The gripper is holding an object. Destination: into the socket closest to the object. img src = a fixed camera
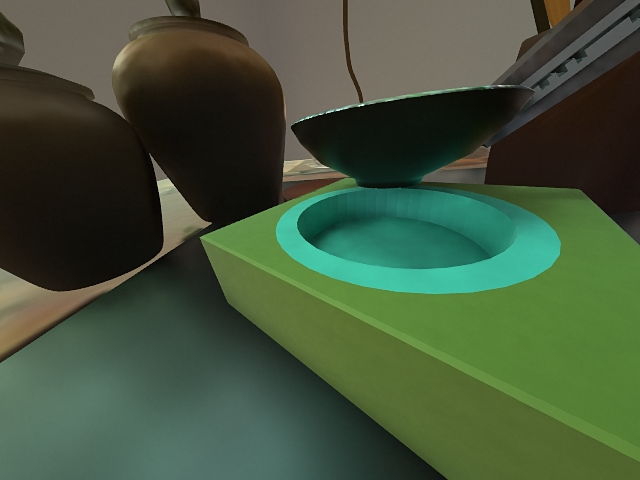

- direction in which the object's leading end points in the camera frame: [0.09, 0.90, 0.42]
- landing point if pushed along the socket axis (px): (386, 194)
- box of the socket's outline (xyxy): [297, 188, 517, 268]
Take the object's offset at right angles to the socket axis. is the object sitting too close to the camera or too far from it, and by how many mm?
too far from the camera, 24 mm
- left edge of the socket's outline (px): (303, 210)
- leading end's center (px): (387, 182)
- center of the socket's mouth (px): (389, 212)
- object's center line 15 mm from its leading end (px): (389, 148)
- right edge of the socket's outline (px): (506, 214)
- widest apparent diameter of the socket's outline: 221 px
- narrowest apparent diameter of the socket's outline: 80 px
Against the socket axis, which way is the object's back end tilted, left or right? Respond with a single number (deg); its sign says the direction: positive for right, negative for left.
-1
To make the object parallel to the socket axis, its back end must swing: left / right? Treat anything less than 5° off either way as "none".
none
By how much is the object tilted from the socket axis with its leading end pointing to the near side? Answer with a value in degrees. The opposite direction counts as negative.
3
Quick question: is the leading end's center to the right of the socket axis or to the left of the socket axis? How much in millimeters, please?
2 mm left
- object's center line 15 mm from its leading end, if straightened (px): (389, 148)
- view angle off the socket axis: 69°
